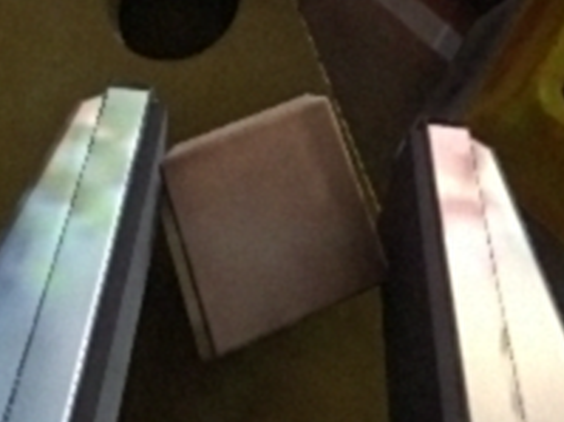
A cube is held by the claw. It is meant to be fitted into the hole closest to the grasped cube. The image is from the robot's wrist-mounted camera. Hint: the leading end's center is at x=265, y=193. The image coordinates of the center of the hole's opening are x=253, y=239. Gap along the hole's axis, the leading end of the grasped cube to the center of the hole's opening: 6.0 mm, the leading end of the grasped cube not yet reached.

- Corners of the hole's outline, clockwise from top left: x=153, y=191, x=297, y=131, x=357, y=291, x=202, y=363
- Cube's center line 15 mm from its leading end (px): x=271, y=213
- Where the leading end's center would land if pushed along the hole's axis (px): x=265, y=194
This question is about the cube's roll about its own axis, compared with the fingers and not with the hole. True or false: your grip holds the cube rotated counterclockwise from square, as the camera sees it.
True
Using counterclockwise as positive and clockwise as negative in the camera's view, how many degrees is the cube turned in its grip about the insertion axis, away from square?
+26.5°
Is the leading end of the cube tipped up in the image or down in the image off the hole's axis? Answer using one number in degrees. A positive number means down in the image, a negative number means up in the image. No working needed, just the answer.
-9.2
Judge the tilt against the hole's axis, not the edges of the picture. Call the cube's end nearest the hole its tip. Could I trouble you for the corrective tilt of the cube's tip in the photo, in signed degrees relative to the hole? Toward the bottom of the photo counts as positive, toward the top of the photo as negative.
+9.2°
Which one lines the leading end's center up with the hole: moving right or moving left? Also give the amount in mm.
Left, 1.7 mm
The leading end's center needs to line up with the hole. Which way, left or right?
Left
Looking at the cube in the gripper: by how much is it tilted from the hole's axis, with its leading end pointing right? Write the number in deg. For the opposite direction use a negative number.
-3.6
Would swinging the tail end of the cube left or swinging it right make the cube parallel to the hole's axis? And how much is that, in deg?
Left, 3.6 deg
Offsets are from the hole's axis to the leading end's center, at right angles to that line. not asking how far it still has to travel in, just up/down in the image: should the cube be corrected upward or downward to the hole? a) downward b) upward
a
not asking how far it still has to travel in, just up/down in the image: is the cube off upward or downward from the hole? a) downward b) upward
b
